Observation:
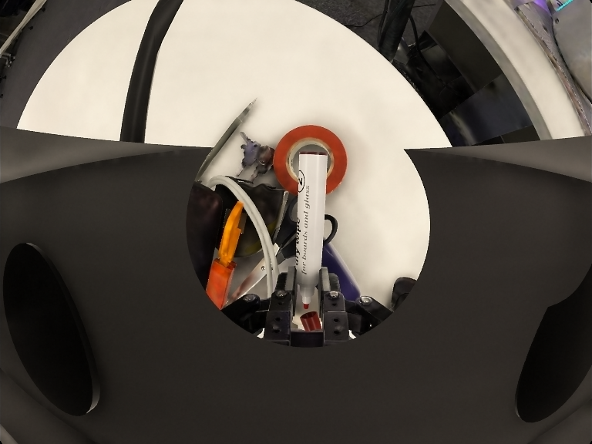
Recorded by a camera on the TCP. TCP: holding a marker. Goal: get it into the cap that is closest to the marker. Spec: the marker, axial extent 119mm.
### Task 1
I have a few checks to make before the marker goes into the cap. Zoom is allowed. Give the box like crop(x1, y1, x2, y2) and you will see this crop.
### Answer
crop(240, 250, 340, 350)
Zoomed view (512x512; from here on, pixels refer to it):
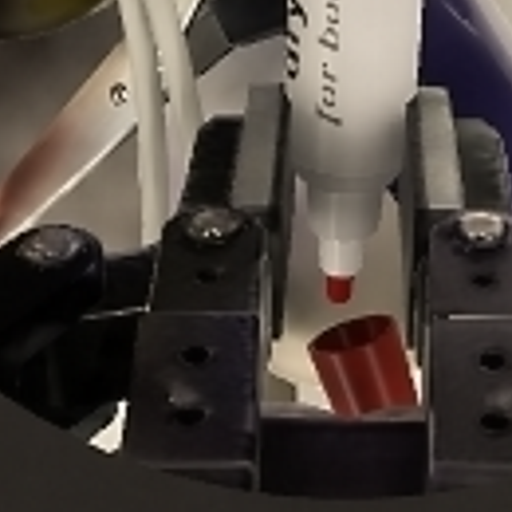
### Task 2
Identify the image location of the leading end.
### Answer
(338, 300)
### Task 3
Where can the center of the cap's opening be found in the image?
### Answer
(351, 333)
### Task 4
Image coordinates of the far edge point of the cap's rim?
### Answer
(347, 321)
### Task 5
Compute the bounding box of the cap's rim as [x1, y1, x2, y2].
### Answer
[313, 316, 389, 350]
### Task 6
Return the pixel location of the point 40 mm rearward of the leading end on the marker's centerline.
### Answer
(351, 66)
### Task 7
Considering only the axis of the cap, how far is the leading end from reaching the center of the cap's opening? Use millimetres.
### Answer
6 mm
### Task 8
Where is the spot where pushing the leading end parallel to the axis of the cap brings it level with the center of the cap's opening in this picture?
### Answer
(351, 337)
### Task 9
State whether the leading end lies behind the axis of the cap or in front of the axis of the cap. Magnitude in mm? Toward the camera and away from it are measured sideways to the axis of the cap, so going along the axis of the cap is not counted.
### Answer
in front, 2 mm
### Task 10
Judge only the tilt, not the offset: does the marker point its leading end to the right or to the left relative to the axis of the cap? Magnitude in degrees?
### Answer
left, 18°
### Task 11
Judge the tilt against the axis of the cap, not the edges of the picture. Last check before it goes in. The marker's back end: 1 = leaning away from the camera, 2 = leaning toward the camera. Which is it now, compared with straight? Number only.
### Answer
2
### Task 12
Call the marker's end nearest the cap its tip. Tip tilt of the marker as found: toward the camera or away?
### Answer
As found, the tip is tilted 18° away from the camera.
